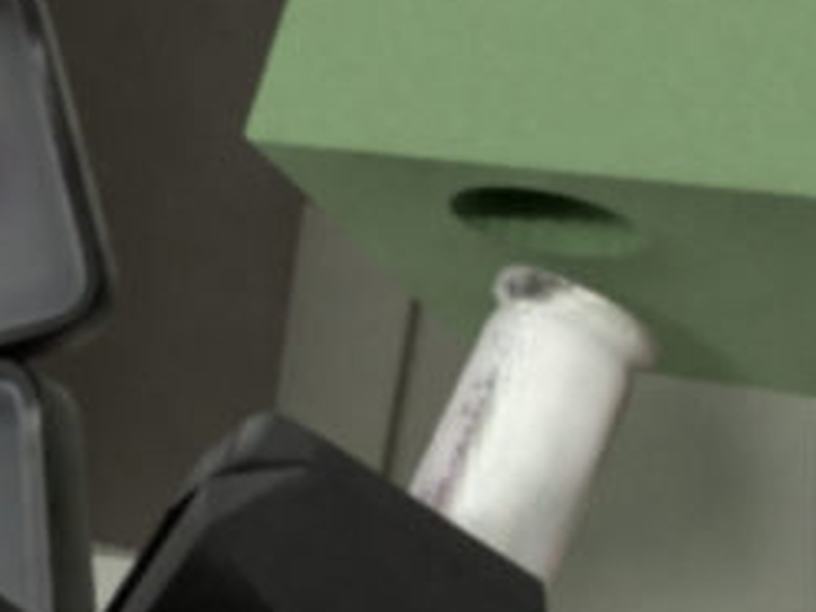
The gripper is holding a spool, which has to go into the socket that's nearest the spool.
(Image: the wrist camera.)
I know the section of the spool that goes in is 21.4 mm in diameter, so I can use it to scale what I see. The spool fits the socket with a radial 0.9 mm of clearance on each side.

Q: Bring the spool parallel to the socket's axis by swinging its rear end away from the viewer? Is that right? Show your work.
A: If it were straight, the spool would be seen about 77° from end-on
It's seen about 80° from end-on
Its rear end leans 80 - 77 = 3° away from the viewer, so its leading end points toward the viewer
Answer: No
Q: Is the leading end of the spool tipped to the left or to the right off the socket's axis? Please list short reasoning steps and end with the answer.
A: Leading end at (581, 303)
20 mm back along its center line: (513, 466)
If it were straight, that would be at (554, 480)
The difference has a component of 42.9 px to the left
At about 8.64 px/mm, that's 42.9 / 8.64 = 5.0 mm
Its rear end leans asin(5.0 / 20) = 14° that way, so its leading end points to the right
Answer: Right
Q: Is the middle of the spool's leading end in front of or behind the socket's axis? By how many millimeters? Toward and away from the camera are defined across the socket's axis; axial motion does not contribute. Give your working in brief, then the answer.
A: Leading end at (581, 303), socket at (546, 223)
Gap along the axis ≈ 4.7 mm
Pushed straight in, it lands at (587, 265)
Its miss has a component of 33.6 px away from the viewer
Scale that way ≈ 2.34 px/mm
Offset = 33.6 / 2.34 = 14.4 mm
Answer: Behind, 14.4 mm
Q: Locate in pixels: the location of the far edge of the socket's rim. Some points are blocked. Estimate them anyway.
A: (543, 251)
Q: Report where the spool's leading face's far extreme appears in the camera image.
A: (578, 318)
